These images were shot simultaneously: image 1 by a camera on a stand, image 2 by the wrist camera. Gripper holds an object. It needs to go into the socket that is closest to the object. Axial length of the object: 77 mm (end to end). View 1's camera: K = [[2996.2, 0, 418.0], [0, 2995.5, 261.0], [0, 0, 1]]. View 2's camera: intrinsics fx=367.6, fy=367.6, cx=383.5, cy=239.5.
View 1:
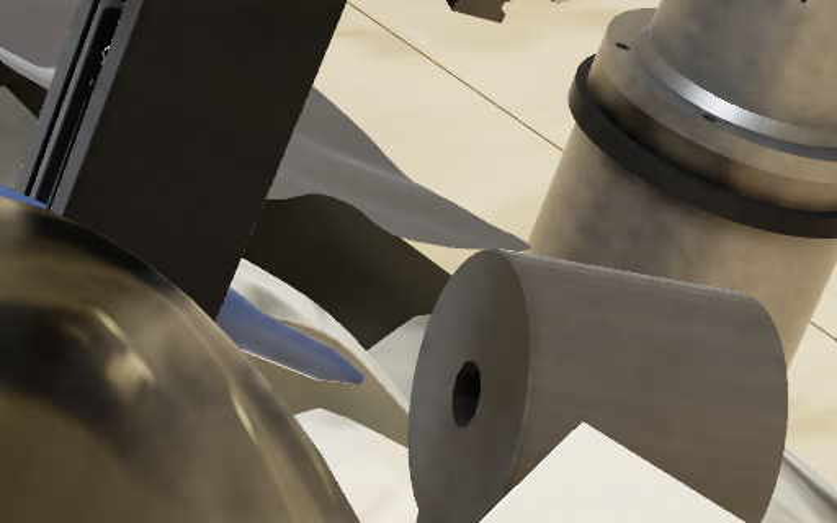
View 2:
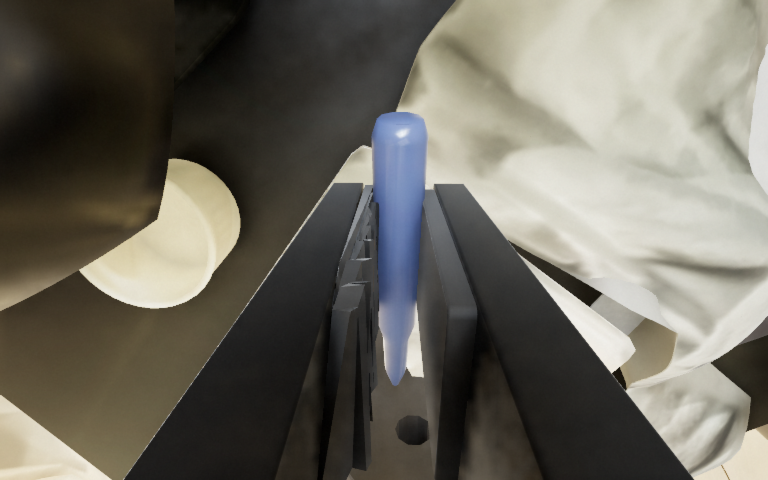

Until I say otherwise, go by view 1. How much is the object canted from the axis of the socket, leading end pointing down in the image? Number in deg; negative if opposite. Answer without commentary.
13
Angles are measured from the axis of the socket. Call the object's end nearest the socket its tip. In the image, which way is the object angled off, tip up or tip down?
Tip down
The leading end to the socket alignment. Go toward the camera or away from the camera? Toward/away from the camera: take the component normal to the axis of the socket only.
away
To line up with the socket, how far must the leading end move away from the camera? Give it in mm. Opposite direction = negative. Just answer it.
7
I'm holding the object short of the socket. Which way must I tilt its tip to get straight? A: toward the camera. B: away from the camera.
A
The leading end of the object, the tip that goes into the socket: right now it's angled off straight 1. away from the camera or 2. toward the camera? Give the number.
1
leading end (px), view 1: [360, 379]
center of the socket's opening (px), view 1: [466, 394]
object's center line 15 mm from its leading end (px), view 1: [284, 345]
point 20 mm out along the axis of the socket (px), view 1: [355, 376]
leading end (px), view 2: [395, 382]
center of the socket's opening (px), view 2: [413, 429]
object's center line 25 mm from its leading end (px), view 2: [396, 325]
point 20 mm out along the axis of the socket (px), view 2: [414, 380]
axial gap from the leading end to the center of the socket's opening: 22 mm
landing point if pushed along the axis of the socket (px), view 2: [395, 437]
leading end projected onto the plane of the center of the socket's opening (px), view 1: [481, 398]
